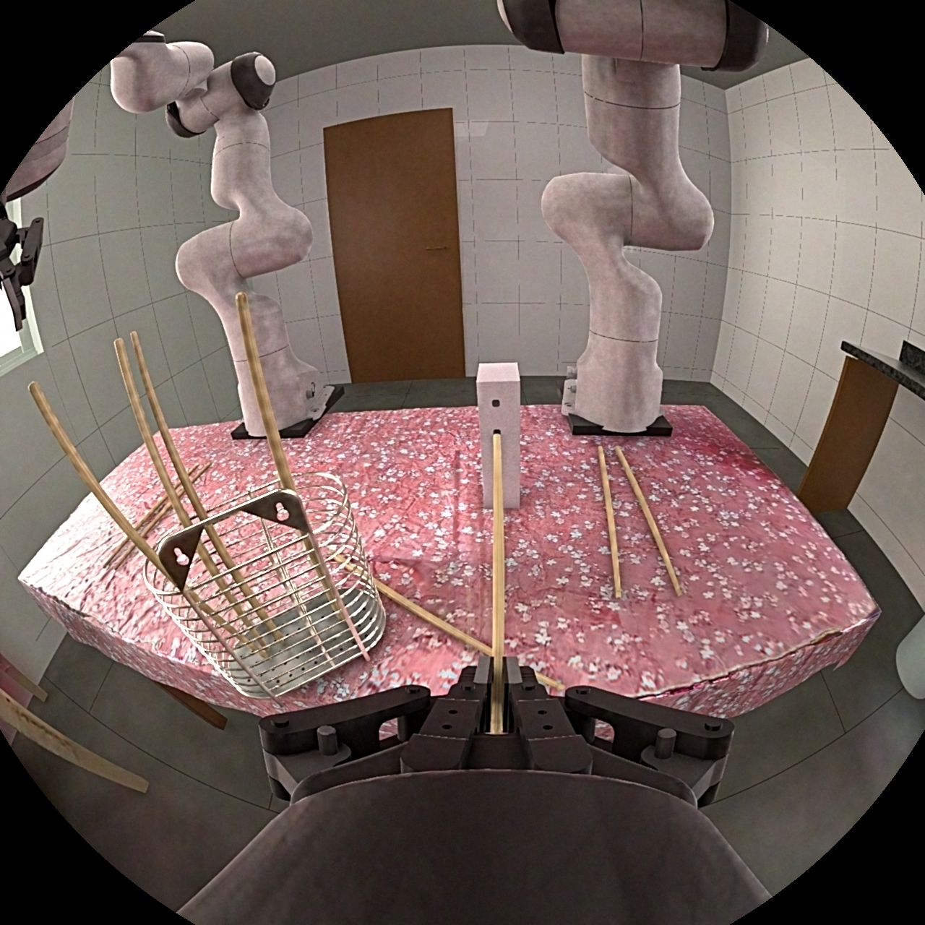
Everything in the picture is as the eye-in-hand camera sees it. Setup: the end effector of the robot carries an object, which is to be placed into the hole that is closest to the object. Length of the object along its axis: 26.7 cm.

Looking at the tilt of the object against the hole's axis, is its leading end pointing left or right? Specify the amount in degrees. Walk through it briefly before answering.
Leading end at [496, 435]
50 mm back along its center line: [497, 463]
If it were straight, that would be at [496, 464]
The difference has a component of 1.1 px right
At about 1.18 px/mm, that's 1.1 / 1.18 = 0.9 mm
Its rear end leans asin(0.9 / 50) = 1° that way, so its leading end points left
Final answer: left, 1°
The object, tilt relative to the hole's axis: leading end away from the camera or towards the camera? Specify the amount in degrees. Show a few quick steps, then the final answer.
Leading end at [496, 435]
50 mm back along its center line: [497, 463]
If it were straight, that would be at [496, 464]
The difference has a component of 0.2 px towards the camera
At about 0.99 px/mm, that's 0.2 / 0.99 = 0.2 mm
Its rear end leans asin(0.2 / 50) = 0° that way
Final answer: 0°
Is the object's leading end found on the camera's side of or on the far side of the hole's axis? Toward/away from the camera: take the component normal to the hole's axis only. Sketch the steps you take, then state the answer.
Leading end at [496, 435], hole at [497, 432]
Gap along the axis ≈ 14.5 mm
Pushed straight in, it lands at [497, 428]
Its miss has a component of 3.8 px towards the camera
Scale that way ≈ 0.88 px/mm
Offset = 3.8 / 0.88 = 4.3 mm
Final answer: camera's side
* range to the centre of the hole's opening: 37.1 cm
